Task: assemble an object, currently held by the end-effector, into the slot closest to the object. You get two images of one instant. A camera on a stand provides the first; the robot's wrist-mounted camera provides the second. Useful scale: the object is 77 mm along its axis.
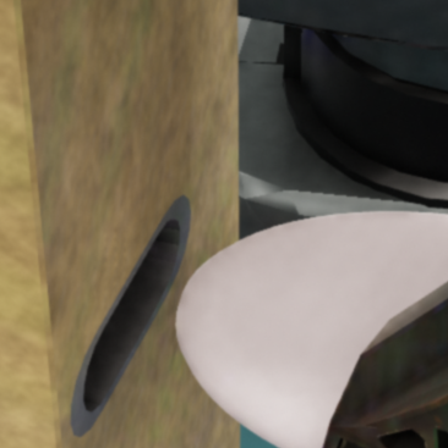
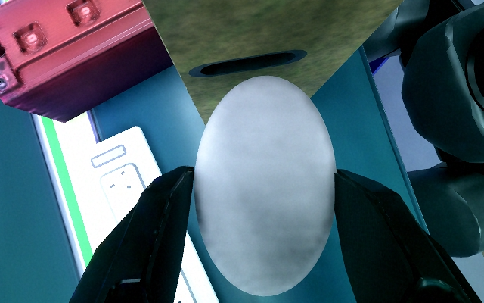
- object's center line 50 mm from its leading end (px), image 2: (264, 212)
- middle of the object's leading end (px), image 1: (194, 278)
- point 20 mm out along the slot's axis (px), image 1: (272, 341)

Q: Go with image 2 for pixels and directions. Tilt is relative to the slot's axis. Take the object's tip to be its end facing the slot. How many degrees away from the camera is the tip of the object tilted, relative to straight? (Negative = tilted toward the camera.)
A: 7°

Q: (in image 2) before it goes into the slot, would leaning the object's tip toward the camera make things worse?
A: no
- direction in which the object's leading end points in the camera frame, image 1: [-0.78, -0.30, 0.55]

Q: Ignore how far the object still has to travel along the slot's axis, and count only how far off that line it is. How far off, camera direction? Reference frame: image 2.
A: 2.1 mm too close to the camera.

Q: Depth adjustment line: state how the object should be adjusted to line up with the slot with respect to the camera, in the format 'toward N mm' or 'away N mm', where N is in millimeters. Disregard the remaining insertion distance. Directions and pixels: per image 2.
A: away 2.1 mm
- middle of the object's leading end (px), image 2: (267, 76)
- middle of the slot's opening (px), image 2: (248, 64)
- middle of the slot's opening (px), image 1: (133, 312)
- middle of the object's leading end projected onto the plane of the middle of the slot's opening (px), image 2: (264, 58)

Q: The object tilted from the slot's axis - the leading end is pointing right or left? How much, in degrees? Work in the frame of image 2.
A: right, 11 degrees

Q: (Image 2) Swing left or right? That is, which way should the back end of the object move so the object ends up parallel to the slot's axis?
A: right
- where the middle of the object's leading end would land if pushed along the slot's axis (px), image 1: (148, 269)
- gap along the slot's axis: 6.8 mm
